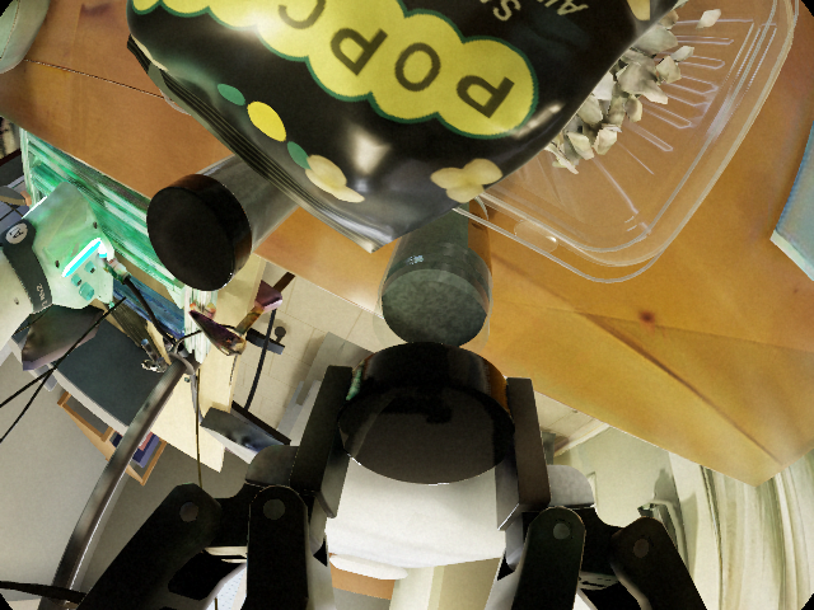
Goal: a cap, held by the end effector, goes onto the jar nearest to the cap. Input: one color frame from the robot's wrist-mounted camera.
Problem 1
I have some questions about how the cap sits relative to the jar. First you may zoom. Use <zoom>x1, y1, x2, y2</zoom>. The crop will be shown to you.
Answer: <zoom>320, 190, 610, 480</zoom>
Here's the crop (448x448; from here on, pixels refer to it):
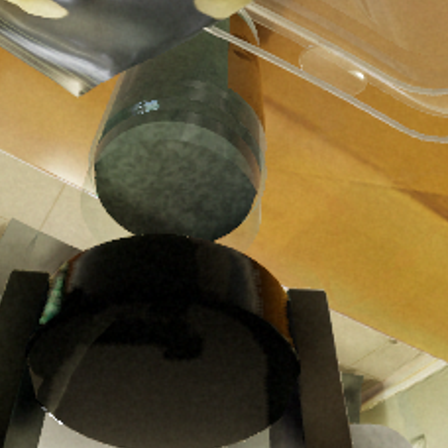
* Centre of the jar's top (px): (173, 189)
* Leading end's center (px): (164, 331)
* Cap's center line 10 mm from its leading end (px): (161, 377)
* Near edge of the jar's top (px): (183, 121)
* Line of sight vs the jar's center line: 40 degrees
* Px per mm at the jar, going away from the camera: 3.4
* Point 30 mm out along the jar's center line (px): (155, 293)
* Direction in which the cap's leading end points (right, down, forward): [0.09, -0.54, 0.84]
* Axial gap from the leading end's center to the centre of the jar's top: 38 mm
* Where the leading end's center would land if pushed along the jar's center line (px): (186, 191)
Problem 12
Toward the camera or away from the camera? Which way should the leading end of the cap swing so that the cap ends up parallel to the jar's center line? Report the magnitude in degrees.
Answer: Toward, 6 degrees
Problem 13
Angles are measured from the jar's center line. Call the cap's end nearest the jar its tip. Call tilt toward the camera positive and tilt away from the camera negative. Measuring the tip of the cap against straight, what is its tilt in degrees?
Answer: -6°
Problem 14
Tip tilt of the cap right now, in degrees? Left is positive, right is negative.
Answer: +4°
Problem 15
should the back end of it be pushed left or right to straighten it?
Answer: left
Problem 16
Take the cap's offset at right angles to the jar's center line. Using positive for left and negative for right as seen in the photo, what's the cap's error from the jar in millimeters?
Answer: -3 mm
